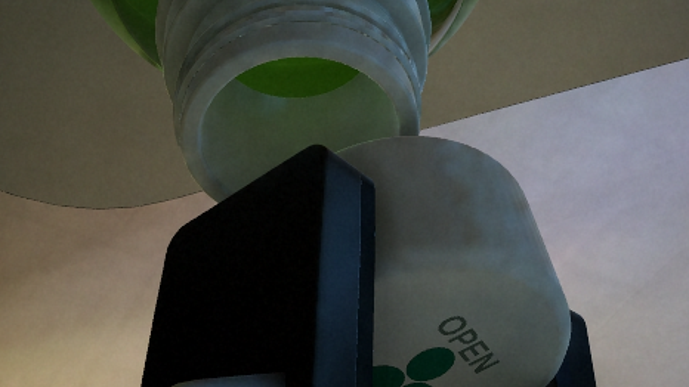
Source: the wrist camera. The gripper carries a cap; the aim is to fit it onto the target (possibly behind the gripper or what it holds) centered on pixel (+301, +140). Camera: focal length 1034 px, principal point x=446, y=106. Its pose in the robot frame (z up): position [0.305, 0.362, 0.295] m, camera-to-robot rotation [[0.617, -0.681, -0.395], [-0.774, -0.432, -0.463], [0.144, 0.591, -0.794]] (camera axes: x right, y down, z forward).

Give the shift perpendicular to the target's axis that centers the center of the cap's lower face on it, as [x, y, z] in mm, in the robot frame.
[2.6, 13.0, 0.0]
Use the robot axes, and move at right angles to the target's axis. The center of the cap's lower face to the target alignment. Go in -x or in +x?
+x
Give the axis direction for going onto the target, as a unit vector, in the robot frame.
[0.00, 0.00, -1.00]
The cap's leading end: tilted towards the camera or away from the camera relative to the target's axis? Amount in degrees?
1.1° towards
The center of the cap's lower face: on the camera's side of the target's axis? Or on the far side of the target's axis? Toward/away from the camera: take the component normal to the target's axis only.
Far side
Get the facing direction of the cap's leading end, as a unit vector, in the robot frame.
[-0.03, 0.07, -1.00]
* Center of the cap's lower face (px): x=391, y=239
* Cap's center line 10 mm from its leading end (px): x=409, y=310
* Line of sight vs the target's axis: 38.2°
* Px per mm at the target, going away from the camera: 7.5
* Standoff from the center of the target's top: 5.7 mm
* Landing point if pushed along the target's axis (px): x=386, y=204
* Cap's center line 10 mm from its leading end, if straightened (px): x=401, y=309
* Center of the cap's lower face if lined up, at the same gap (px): x=303, y=175
